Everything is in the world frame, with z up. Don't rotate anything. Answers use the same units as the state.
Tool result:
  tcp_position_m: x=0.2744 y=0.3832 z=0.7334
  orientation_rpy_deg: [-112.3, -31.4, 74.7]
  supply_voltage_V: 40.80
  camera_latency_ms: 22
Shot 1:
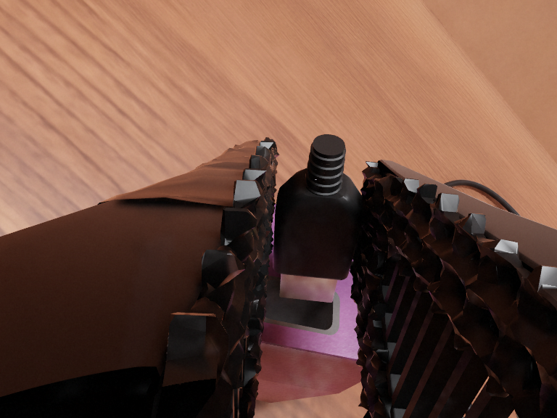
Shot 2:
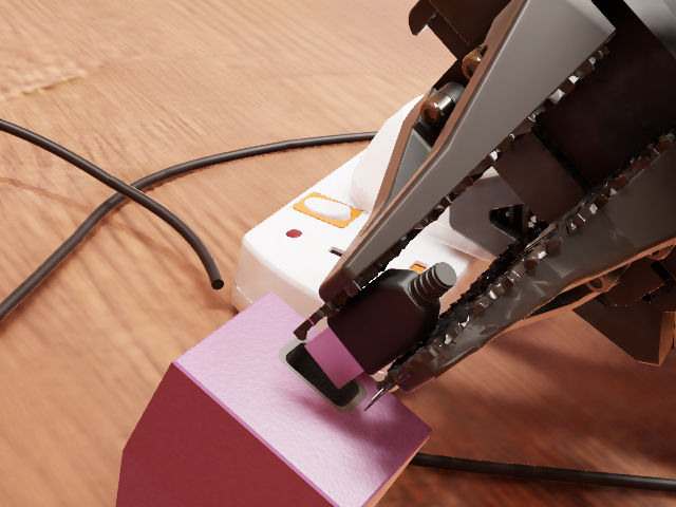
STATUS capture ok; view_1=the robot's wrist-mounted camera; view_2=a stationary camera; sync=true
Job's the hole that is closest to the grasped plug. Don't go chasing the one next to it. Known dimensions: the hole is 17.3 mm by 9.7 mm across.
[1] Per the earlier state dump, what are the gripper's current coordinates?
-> x=0.2744 y=0.3832 z=0.7334
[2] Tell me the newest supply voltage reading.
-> 40.80 V
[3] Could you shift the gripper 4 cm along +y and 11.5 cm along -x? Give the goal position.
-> x=0.1594 y=0.4232 z=0.7334
